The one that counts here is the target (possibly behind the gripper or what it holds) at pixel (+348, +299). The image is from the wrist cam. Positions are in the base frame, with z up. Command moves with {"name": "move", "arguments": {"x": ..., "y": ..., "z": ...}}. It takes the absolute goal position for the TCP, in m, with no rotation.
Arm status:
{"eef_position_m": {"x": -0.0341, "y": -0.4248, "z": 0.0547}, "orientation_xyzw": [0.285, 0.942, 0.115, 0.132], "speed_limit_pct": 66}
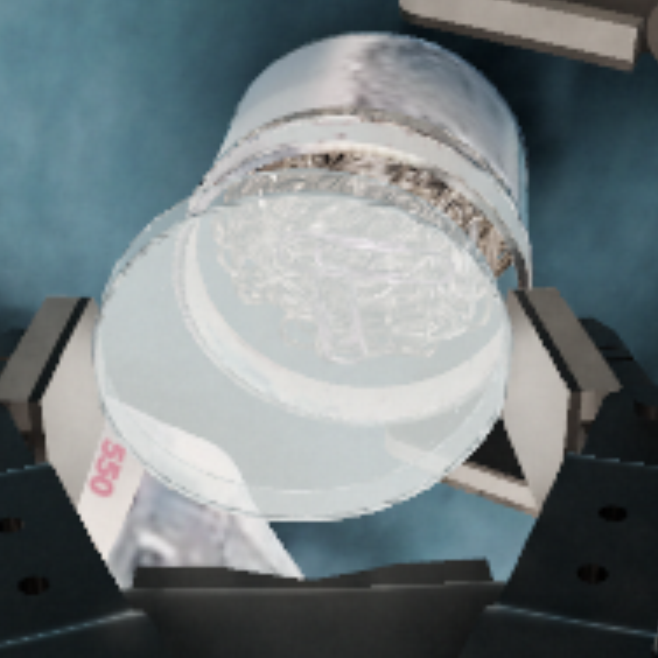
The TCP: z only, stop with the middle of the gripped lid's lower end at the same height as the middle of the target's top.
{"name": "move", "arguments": {"x": -0.0341, "y": -0.4248, "z": 0.0429}}
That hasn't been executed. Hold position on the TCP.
{"name": "move", "arguments": {"x": -0.0341, "y": -0.4248, "z": 0.0547}}
